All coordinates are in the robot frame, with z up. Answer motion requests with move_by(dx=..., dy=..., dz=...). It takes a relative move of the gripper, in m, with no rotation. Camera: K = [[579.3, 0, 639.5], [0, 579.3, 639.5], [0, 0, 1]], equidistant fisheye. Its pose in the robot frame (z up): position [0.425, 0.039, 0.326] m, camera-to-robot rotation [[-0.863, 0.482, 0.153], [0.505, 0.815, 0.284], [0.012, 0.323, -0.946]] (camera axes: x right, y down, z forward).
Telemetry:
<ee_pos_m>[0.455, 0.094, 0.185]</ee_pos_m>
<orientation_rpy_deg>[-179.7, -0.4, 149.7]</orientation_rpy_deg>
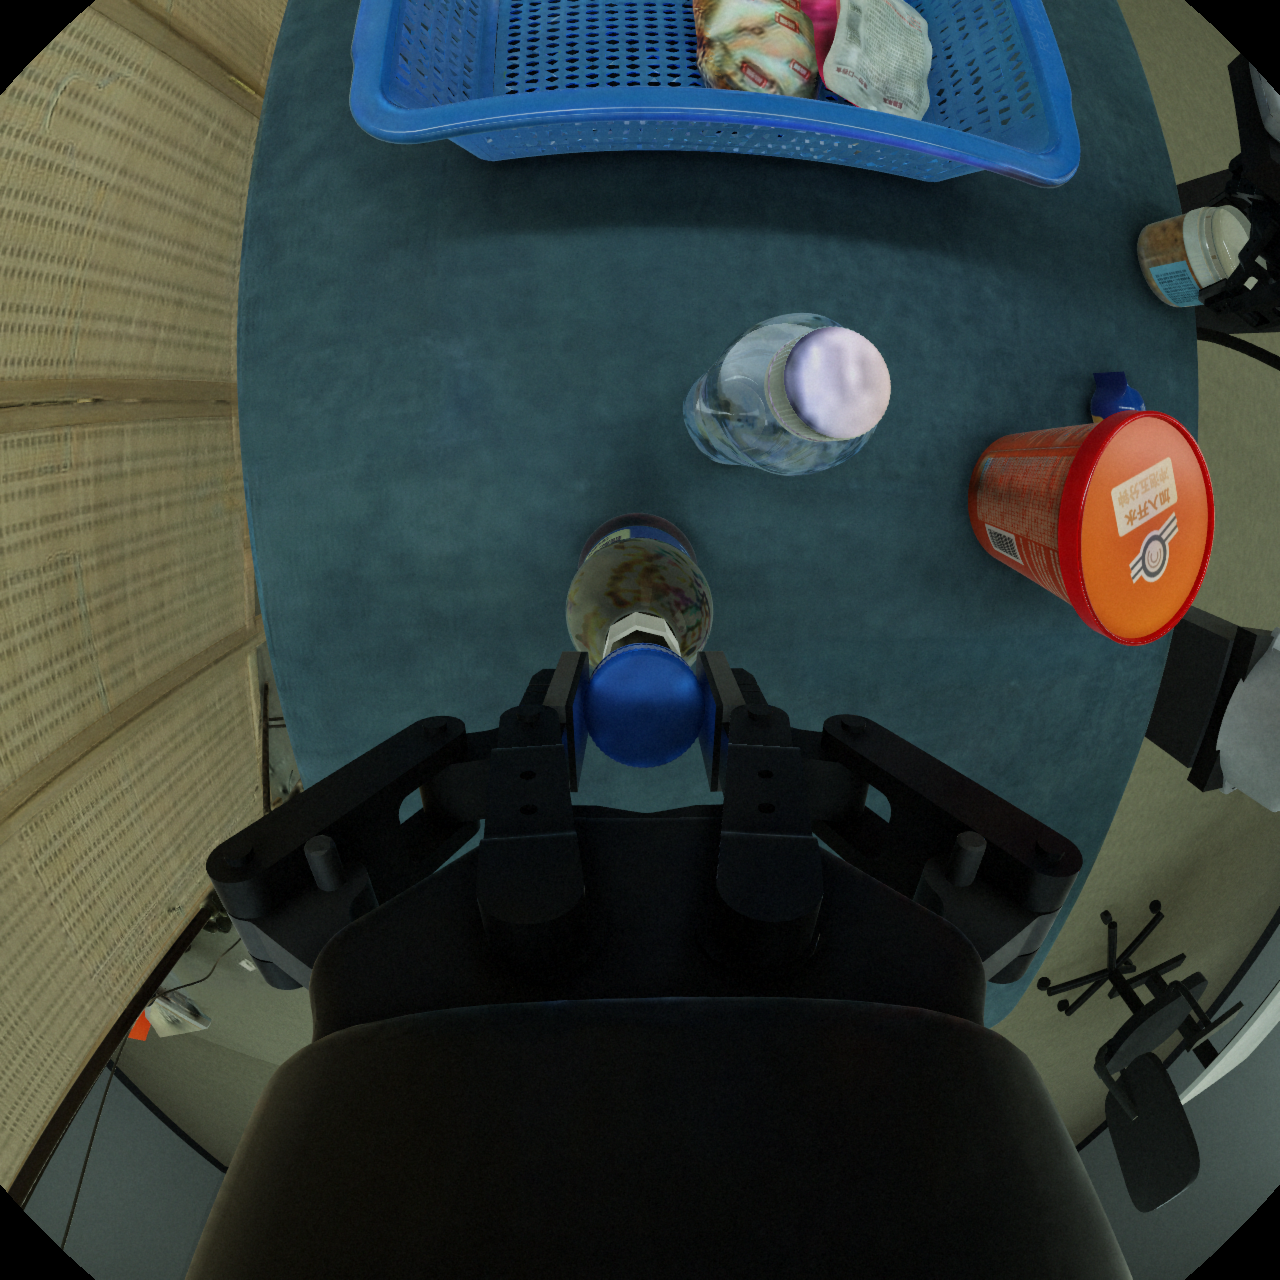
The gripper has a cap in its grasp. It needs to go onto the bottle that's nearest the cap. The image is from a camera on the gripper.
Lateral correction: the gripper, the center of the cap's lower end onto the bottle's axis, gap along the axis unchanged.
move_by(dx=0.000, dy=0.000, dz=0.000)
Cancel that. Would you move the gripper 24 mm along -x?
move_by(dx=-0.024, dy=0.000, dz=0.000)
